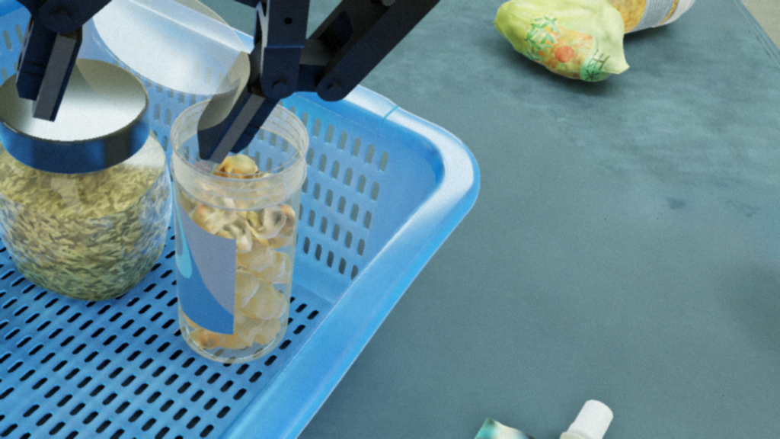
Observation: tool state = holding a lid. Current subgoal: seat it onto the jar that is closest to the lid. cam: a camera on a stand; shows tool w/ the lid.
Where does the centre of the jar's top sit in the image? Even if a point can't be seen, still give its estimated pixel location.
(240, 135)
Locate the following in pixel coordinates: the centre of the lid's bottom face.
(157, 70)
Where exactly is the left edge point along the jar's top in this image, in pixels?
(169, 134)
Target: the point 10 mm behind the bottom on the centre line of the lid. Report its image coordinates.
(167, 47)
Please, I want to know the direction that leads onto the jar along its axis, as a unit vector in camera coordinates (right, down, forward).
[-0.15, 0.73, 0.67]
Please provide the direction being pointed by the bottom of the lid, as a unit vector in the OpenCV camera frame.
[-0.52, 0.61, 0.60]
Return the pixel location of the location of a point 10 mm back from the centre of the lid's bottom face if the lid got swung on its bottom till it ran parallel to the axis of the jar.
(155, 44)
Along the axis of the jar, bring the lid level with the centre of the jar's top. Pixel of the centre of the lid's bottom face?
(161, 176)
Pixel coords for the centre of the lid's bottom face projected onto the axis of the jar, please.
(244, 33)
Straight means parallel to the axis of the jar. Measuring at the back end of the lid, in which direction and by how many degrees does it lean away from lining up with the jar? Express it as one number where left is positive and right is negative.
-22°
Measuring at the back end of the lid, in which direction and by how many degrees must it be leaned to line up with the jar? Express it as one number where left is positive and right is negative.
+22°
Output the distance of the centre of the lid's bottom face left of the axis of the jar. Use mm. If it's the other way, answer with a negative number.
30
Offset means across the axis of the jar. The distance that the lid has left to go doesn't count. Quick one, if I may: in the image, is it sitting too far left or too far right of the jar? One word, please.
left
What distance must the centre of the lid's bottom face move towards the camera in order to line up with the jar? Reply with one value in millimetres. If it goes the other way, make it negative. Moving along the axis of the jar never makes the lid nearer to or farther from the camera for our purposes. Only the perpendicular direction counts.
-26
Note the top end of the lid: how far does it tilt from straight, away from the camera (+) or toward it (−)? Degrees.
-5°
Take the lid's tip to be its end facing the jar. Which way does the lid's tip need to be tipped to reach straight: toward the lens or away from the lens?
Toward the lens, by 5°.
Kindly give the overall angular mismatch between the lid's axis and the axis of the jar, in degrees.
23
